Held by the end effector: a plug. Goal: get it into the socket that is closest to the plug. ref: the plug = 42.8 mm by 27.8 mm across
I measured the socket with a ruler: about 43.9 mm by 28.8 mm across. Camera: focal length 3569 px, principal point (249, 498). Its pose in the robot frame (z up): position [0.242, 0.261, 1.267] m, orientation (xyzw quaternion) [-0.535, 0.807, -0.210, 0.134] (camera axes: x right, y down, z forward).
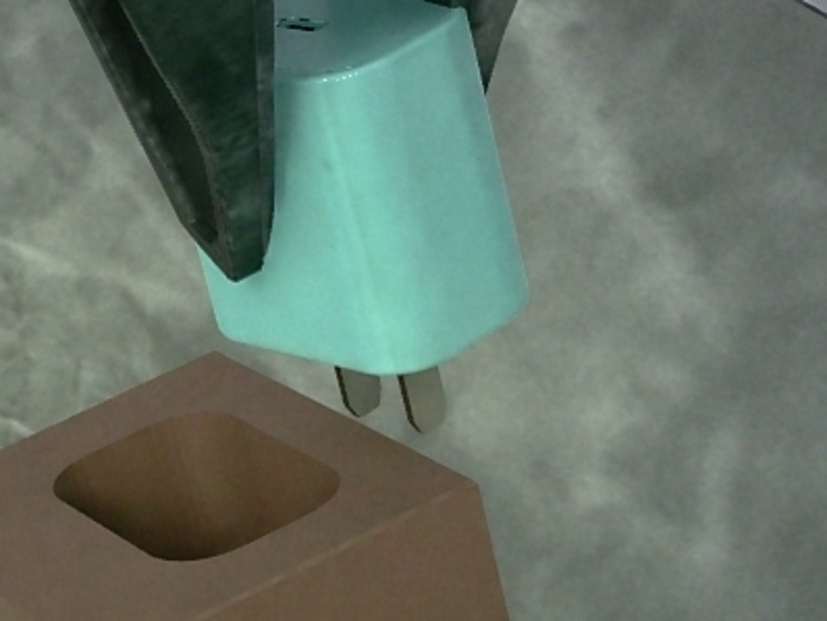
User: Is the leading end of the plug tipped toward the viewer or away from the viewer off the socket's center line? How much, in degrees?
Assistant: 0°

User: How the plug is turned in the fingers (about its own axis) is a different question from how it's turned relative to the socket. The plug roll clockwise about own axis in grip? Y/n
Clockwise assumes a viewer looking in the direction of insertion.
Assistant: no

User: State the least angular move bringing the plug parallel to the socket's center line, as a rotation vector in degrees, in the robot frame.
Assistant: [0, 0, 0]

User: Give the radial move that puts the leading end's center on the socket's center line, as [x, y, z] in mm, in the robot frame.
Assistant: [6.9, 27.8, -5.1]

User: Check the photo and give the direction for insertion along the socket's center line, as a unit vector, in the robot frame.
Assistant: [-0.60, 0.00, -0.80]

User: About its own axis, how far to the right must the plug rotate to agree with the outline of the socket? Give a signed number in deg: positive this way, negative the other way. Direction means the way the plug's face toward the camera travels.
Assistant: -12

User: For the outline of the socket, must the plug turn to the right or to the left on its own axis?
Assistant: left

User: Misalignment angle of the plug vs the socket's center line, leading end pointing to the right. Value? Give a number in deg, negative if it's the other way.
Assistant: 0
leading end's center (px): (398, 420)
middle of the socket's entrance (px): (193, 483)
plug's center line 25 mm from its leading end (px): (357, 254)
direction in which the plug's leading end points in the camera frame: [0.24, 0.87, 0.44]
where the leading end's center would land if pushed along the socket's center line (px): (402, 436)
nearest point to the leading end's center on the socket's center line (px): (189, 467)
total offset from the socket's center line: 29.1 mm
